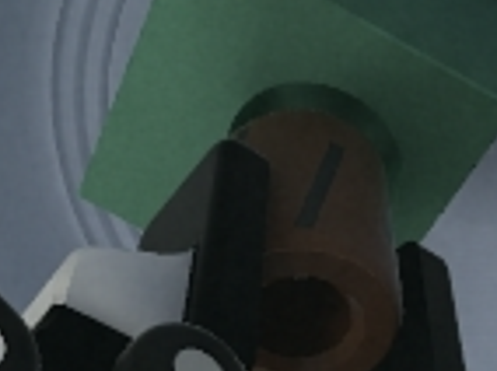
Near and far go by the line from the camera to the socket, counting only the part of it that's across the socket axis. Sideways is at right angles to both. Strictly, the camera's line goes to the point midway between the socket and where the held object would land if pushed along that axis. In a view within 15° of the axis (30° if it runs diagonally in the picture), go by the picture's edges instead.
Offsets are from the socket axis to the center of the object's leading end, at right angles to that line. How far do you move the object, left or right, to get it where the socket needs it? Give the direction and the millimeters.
1.0 mm right

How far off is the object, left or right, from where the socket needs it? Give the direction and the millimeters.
1.0 mm left

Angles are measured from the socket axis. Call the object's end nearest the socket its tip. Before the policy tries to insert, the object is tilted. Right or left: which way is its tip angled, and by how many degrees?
Left, 13.9 degrees

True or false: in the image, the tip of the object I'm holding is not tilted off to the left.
False

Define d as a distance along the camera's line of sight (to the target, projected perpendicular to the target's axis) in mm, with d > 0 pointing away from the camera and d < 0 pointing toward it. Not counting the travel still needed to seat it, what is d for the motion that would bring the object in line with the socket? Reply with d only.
1.2
